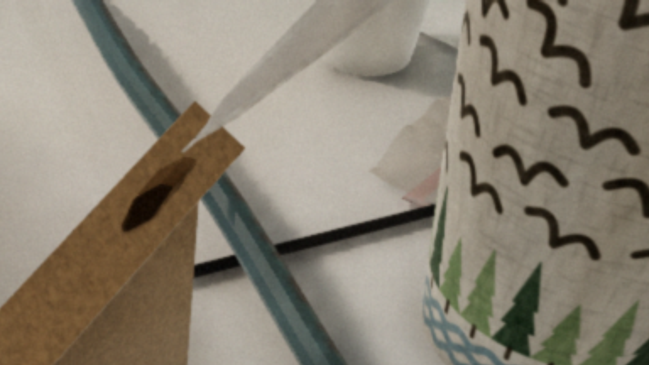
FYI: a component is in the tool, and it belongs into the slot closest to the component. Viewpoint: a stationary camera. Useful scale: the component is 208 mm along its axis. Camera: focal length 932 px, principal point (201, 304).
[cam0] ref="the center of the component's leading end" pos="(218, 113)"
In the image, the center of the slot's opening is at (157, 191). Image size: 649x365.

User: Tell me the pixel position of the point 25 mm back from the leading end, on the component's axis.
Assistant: (304, 38)
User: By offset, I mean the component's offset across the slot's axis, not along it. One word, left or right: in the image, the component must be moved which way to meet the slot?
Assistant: left
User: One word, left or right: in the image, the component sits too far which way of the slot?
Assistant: right
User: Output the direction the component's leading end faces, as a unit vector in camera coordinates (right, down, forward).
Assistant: [-0.36, 0.14, 0.92]
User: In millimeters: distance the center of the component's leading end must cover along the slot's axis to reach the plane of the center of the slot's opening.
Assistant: 24.6 mm
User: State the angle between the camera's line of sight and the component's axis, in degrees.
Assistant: 30 degrees
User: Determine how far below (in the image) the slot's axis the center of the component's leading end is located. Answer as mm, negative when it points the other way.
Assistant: -3.4
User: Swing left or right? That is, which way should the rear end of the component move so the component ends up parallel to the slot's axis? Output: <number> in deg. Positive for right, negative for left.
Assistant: -3
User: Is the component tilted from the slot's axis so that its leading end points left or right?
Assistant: Left
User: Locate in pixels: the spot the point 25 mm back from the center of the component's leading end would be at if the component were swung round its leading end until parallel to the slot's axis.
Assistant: (293, 26)
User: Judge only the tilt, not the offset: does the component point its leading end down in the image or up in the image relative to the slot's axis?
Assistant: Up
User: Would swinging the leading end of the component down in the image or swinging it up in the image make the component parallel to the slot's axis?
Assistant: Down
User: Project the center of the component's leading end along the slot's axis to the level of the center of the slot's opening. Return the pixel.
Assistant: (167, 172)
